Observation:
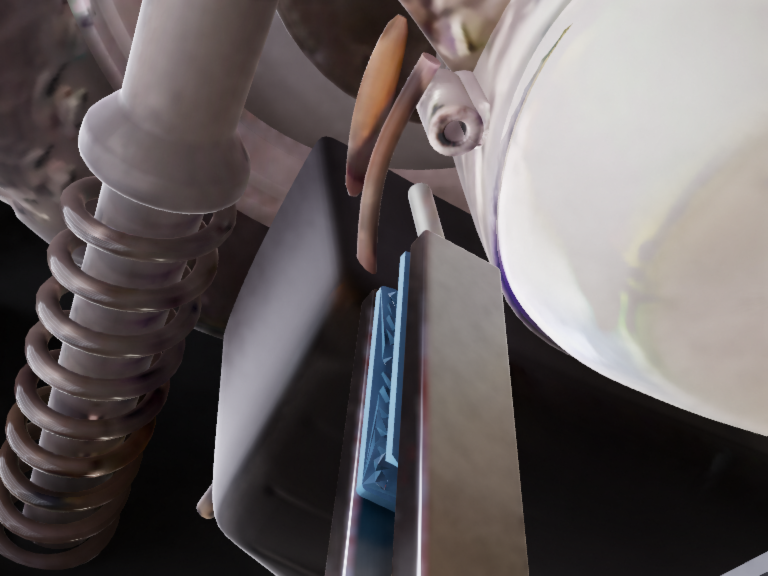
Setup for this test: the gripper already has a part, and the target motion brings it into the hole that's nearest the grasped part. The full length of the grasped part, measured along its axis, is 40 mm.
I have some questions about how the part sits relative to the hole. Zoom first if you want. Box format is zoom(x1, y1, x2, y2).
zoom(320, 60, 520, 260)
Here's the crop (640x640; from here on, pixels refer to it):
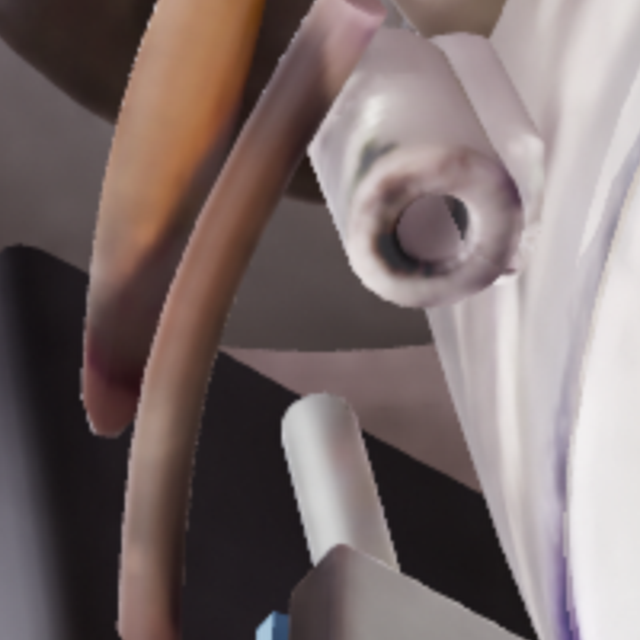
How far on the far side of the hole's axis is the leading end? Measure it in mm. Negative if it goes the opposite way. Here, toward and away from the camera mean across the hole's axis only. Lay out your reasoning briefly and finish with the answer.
Leading end at x=316, y=419, hole at x=436, y=232
Gap along the axis ≈ 16.0 mm
Pushed straight in, it lands at x=286, y=319
Its miss has a component of 28.3 px further from the camera
Scale that way ≈ 10.55 px/mm
Offset = 28.3 / 10.55 = 2.7 mm
So: +2.7
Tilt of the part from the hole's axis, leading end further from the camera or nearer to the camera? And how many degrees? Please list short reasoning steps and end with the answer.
If it were straight, the part would be seen about 33° from end-on
It's seen about 40° from end-on
Its rear end leans 40 - 33 = 7° further from the camera, so its leading end points nearer to the camera
So: 7 degrees nearer
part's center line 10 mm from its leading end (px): x=338, y=501
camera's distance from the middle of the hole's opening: 21.7 cm
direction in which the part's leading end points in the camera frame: [-0.14, -0.71, 0.69]
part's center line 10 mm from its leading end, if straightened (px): x=337, y=488
